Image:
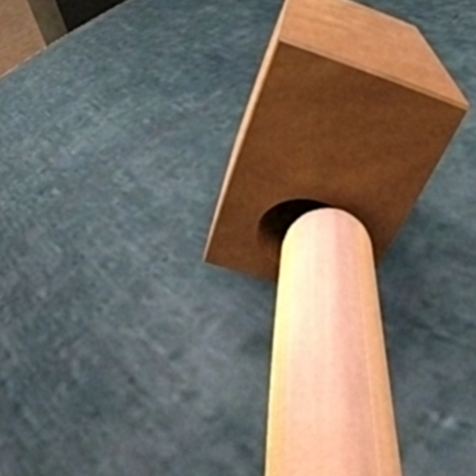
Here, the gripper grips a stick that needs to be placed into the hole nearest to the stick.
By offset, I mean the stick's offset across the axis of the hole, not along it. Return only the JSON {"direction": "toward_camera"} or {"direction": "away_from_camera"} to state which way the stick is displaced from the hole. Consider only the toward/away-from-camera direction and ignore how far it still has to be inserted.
{"direction": "toward_camera"}
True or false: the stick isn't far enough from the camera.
True
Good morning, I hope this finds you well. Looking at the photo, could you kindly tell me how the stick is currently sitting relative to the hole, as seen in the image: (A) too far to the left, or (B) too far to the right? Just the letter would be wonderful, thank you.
B
